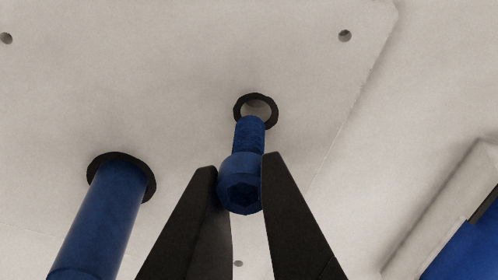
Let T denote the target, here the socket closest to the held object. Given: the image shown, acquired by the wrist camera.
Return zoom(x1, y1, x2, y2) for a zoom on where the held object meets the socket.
zoom(190, 80, 340, 230)
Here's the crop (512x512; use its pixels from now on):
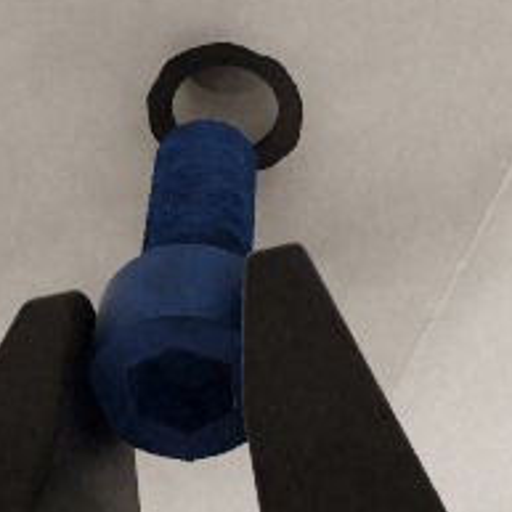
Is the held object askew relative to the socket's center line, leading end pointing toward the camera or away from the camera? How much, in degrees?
0 degrees
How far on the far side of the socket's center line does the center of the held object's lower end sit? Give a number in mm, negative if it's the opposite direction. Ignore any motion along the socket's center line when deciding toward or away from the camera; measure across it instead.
1.7
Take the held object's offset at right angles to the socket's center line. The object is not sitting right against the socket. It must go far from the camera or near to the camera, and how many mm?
Near to the camera, by 1.7 mm.
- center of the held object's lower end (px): (205, 159)
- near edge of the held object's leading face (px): (208, 115)
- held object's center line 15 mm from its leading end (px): (193, 270)
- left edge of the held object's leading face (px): (154, 155)
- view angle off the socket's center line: 32 degrees
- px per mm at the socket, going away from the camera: 10.4
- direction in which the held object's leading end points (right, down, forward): [0.06, -0.56, 0.82]
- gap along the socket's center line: 4.7 mm
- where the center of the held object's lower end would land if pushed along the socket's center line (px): (208, 128)
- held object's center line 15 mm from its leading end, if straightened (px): (196, 272)
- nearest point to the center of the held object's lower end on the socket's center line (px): (223, 143)
